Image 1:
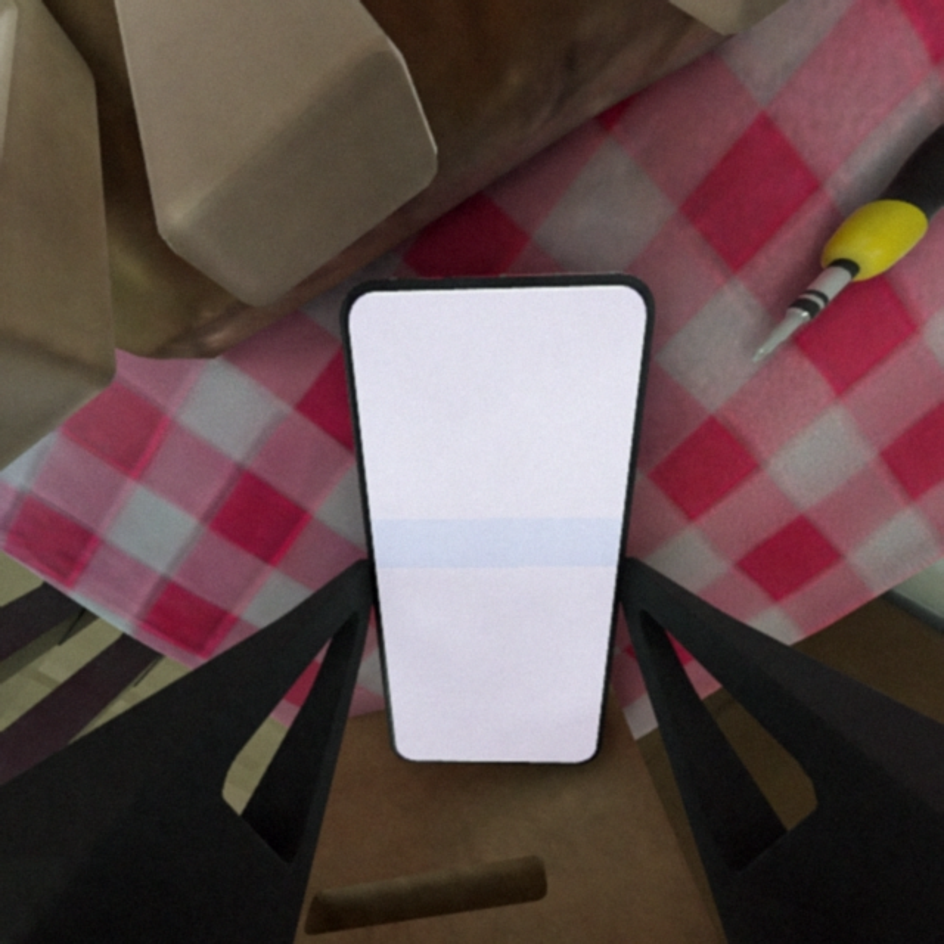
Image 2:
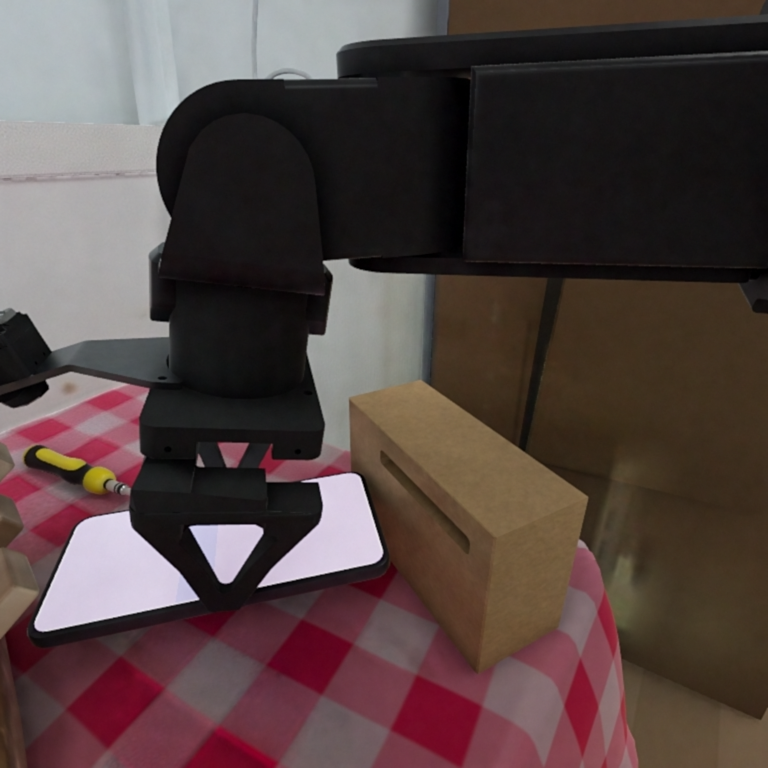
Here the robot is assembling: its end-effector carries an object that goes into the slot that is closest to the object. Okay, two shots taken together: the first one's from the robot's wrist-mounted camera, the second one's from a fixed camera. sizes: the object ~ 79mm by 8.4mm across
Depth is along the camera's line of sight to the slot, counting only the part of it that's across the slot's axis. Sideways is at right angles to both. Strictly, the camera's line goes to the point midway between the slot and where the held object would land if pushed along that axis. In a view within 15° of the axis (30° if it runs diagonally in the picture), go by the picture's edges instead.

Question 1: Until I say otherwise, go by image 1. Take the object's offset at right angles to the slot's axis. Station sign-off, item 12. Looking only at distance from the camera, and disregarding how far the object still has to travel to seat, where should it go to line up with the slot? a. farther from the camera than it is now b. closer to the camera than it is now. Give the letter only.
b
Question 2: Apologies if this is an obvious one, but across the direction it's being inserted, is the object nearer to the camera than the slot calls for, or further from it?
further
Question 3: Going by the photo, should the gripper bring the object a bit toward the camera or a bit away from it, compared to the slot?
A bit toward the camera, 9.4 mm.
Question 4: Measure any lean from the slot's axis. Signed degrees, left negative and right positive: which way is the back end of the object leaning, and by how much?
+15°
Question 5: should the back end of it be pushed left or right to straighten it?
left
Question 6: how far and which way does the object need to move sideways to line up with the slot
40.0 mm left
